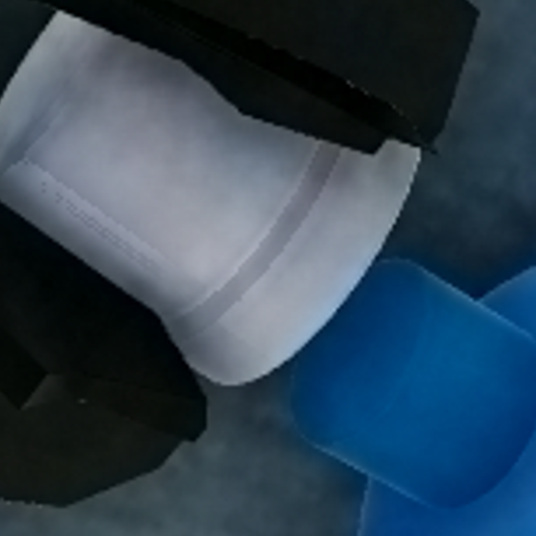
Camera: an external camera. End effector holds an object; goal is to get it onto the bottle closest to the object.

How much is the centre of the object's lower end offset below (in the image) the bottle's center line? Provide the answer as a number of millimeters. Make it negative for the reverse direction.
-5.4
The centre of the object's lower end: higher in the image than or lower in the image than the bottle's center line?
higher
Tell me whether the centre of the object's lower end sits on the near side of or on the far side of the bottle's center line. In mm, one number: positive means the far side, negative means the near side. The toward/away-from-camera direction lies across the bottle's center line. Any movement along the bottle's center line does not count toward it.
1.8
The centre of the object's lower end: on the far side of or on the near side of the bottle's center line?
far side
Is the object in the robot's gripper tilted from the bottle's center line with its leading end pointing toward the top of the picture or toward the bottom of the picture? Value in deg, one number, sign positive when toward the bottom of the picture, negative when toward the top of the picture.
3
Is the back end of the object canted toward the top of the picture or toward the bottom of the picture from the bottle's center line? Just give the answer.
up
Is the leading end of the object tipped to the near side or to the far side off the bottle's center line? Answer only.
near side
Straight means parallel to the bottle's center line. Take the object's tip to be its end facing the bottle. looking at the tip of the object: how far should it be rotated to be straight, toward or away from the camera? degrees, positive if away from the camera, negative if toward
+9°
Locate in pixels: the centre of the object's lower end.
x=313, y=239
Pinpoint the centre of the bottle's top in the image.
x=355, y=348
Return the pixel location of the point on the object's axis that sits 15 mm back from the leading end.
x=149, y=127
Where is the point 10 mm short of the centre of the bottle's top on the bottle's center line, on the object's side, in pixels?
x=252, y=289
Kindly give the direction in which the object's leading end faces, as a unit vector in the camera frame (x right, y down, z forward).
[0.79, 0.53, 0.32]
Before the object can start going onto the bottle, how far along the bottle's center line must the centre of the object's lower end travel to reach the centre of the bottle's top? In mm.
6.8 mm
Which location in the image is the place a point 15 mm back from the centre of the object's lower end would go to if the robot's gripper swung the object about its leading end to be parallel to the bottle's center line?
x=153, y=141
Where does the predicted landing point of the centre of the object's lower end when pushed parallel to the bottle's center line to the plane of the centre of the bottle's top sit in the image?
x=381, y=279
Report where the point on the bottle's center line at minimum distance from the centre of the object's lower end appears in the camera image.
x=286, y=309
